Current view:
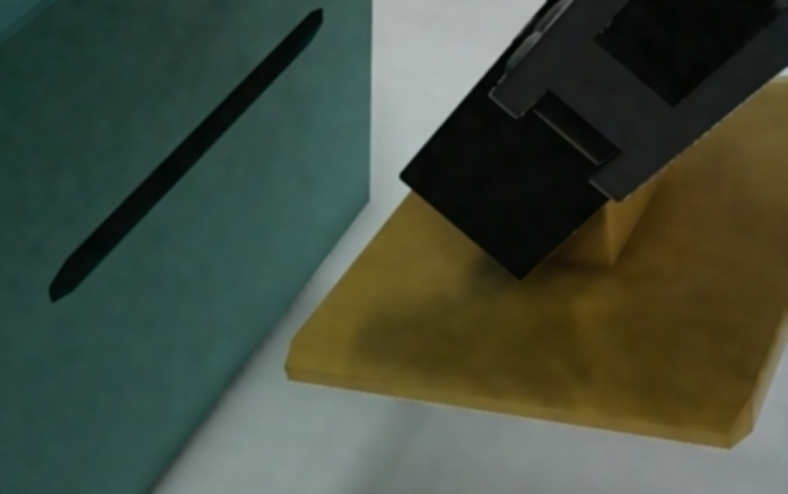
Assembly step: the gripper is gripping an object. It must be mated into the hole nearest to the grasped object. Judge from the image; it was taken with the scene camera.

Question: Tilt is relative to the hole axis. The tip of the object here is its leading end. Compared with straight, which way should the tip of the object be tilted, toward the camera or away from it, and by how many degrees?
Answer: Toward the camera, 8°
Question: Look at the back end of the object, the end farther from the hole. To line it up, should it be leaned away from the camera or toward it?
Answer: Away
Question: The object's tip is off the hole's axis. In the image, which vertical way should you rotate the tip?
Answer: Up
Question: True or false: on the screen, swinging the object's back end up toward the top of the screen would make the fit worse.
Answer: True
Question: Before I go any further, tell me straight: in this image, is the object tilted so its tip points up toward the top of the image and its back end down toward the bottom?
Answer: No
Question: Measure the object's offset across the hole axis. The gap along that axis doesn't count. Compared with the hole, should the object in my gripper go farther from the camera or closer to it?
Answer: It should go closer to the camera.
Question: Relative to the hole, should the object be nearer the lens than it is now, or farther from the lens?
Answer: Nearer
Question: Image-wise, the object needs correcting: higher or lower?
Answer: Higher
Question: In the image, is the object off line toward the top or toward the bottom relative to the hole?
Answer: Toward the bottom
